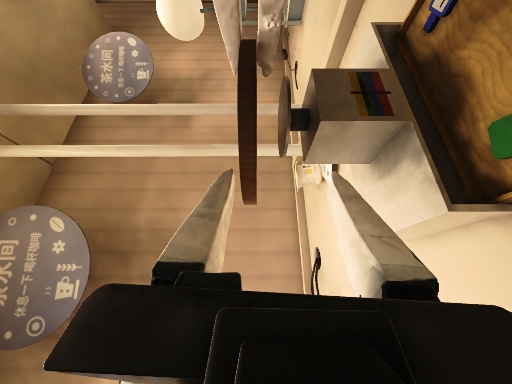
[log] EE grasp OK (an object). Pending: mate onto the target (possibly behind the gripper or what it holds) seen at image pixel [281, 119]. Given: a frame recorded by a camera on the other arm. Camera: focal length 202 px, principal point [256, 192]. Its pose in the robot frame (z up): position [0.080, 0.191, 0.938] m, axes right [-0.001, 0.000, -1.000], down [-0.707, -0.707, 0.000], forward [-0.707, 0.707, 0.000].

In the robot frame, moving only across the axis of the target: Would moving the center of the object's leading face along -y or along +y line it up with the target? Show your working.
Move down in the image ≈ -10.6 mm, along [-0.89, -0.45, 0.00]
Move farther from the camera ≈ 21.3 mm, along [-0.45, 0.89, 0.00]
y: -10.6 × -0.45 + 21.3 × 0.89 = 23.7 mm
Final answer: +y
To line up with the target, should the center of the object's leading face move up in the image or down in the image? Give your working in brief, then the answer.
Leading end at [256, 131], target at [281, 119]
Gap along the axis ≈ 25.2 mm
Pushed straight on, it lands at [283, 131]
Its miss has a component of 11.5 px down in the image
Scale that way ≈ 1.09 px/mm
Offset = 11.5 / 1.09 = 10.6 mm
Final answer: up
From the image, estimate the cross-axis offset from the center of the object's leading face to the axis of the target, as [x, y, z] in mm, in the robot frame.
[-0.2, 23.8, 0.0]
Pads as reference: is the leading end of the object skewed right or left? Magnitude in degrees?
right, 89°
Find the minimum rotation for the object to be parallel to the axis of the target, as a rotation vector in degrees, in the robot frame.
[0, 0, 0]
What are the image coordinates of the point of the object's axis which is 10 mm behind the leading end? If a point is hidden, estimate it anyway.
[245, 131]
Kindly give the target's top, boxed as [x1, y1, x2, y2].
[277, 76, 287, 158]
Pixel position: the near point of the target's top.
[287, 118]
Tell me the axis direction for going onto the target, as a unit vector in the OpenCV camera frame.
[1.00, 0.00, 0.00]
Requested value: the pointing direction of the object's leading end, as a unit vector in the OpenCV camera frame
[1.00, 0.00, -0.01]
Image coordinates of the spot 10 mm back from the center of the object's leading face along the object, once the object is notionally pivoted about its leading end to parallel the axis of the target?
[245, 131]
